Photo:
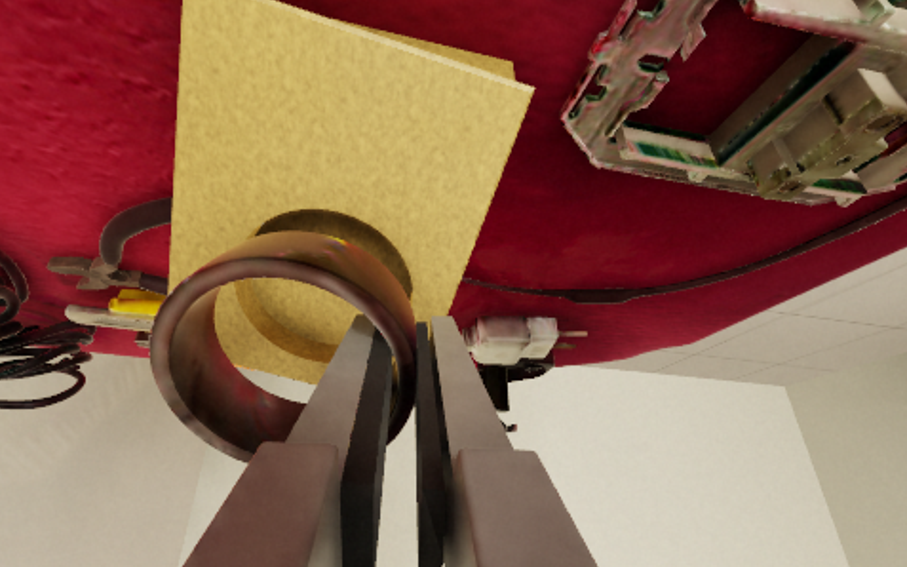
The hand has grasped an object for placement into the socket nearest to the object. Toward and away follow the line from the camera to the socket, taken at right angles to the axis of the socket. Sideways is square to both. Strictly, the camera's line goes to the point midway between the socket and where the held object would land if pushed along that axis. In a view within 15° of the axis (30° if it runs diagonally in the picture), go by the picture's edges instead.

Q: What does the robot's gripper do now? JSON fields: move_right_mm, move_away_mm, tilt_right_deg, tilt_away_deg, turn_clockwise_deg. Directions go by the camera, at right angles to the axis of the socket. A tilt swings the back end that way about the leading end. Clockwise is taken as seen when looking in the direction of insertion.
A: {"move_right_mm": -0.5, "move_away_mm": 2.7, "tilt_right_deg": 1, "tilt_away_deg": 3, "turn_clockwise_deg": 0}
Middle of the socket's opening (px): [323, 292]
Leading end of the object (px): [306, 332]
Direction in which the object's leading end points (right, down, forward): [0.03, -0.40, 0.92]
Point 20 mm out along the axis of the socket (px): [305, 329]
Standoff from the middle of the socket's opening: 25.0 mm
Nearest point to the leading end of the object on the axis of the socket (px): [299, 341]
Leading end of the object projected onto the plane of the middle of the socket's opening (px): [329, 284]
